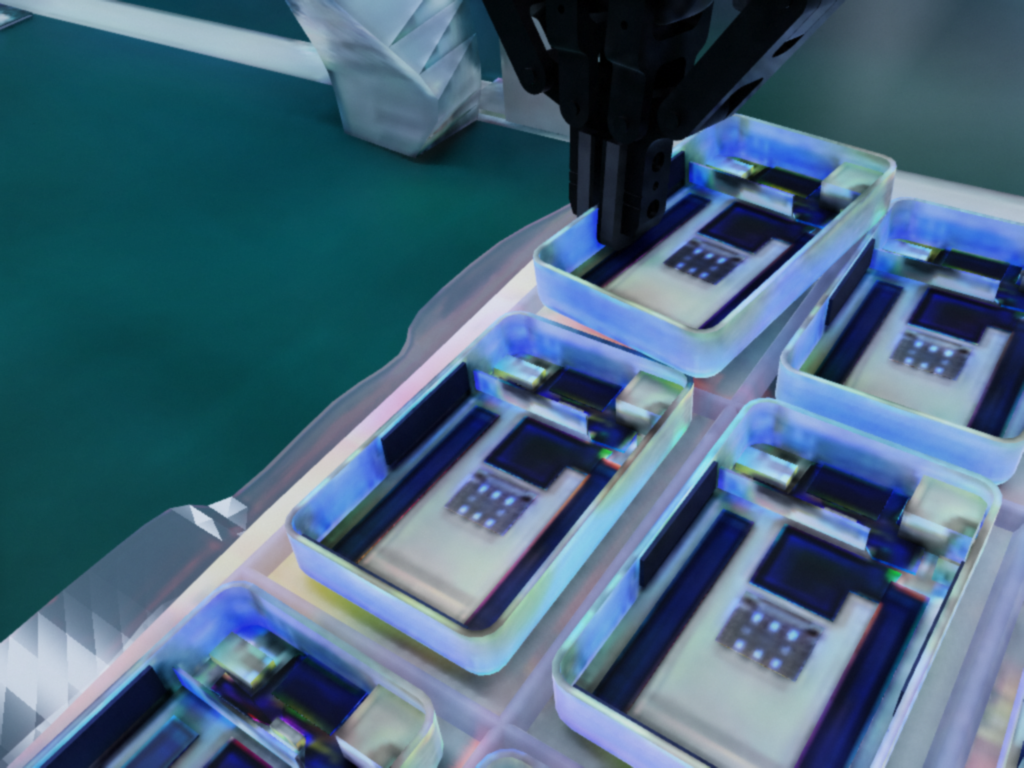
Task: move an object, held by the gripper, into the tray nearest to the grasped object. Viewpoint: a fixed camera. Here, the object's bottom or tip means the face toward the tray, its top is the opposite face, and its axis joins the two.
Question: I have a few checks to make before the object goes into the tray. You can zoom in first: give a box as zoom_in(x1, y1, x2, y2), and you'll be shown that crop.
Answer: zoom_in(424, 30, 1024, 630)
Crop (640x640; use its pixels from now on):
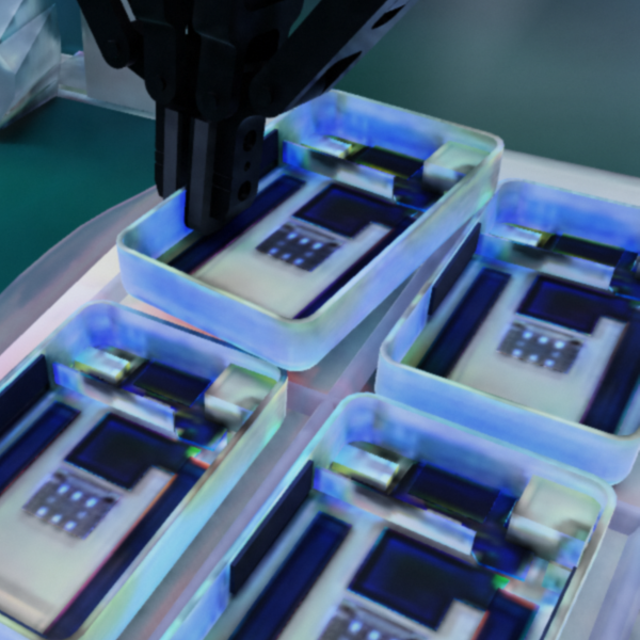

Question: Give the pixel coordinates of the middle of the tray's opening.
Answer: (291, 249)

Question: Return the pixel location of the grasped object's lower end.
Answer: (312, 241)

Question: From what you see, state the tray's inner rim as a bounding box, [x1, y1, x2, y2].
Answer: [91, 142, 474, 394]

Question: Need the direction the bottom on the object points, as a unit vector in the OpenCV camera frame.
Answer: [0.13, 0.73, 0.67]

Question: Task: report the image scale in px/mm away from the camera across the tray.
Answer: 1.7

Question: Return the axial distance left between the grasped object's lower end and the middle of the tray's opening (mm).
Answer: 17.9

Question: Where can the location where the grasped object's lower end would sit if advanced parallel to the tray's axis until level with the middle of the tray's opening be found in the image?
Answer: (309, 288)

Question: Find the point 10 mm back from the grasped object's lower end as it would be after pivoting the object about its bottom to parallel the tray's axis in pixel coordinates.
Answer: (314, 213)

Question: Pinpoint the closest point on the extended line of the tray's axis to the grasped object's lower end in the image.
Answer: (294, 203)

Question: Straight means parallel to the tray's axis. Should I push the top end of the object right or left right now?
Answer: Right

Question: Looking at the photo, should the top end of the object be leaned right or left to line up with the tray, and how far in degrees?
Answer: Right, 2°

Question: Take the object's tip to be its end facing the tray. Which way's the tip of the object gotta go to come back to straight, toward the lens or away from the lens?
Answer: Toward

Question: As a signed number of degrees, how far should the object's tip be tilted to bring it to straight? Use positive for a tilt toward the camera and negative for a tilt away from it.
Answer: +2°

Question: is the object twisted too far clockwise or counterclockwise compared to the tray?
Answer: clockwise

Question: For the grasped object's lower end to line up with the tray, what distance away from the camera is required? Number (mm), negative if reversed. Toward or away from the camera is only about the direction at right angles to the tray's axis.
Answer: 21.3

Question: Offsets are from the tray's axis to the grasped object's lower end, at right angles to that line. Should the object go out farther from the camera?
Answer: Yes
